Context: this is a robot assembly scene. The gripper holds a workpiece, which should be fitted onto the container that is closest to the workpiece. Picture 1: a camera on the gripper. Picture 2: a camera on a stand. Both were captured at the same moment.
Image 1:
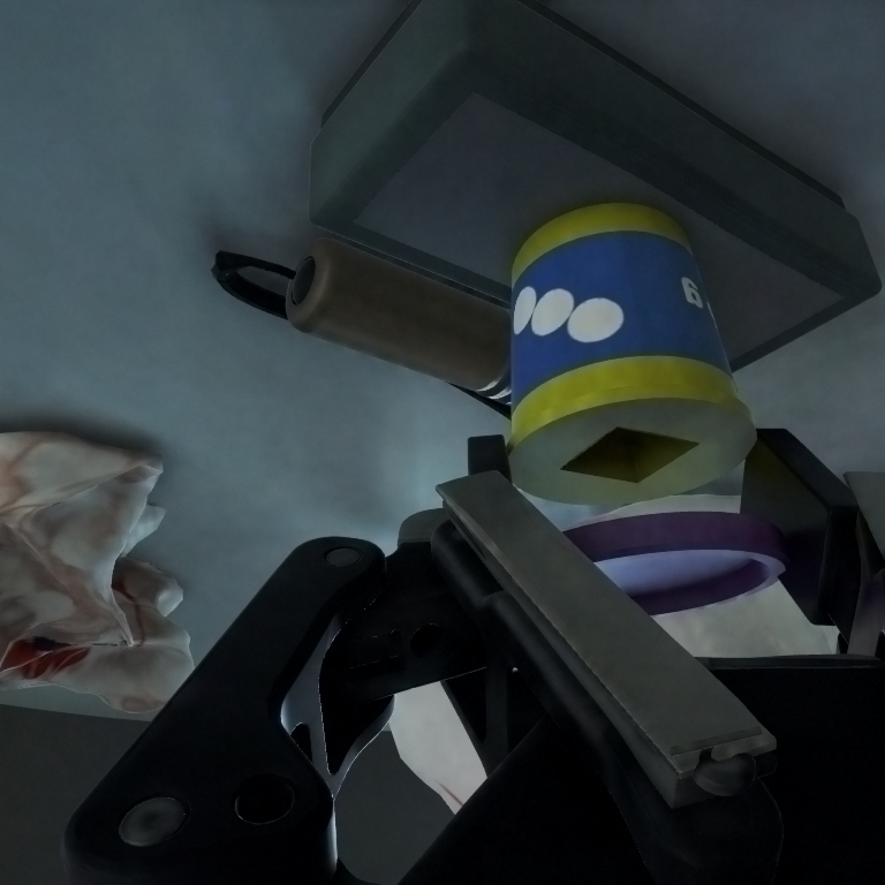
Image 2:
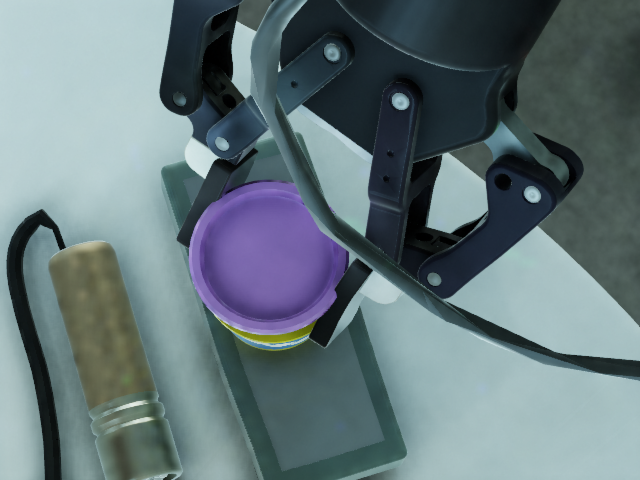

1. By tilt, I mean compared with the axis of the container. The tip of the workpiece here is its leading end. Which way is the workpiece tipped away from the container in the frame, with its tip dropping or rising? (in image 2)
rising
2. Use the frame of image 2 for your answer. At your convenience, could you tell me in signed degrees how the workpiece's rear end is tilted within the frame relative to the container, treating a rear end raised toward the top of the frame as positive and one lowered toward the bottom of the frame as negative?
-2.7°
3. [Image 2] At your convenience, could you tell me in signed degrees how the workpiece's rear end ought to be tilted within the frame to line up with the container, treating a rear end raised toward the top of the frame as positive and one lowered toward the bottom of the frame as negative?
+2.7°
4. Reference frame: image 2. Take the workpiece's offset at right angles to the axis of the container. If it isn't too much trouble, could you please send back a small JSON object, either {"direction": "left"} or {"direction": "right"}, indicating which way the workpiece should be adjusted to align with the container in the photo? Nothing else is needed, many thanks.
{"direction": "right"}
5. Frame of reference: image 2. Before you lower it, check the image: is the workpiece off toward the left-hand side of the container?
Yes
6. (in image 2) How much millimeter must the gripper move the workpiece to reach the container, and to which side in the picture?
1.3 mm to the right
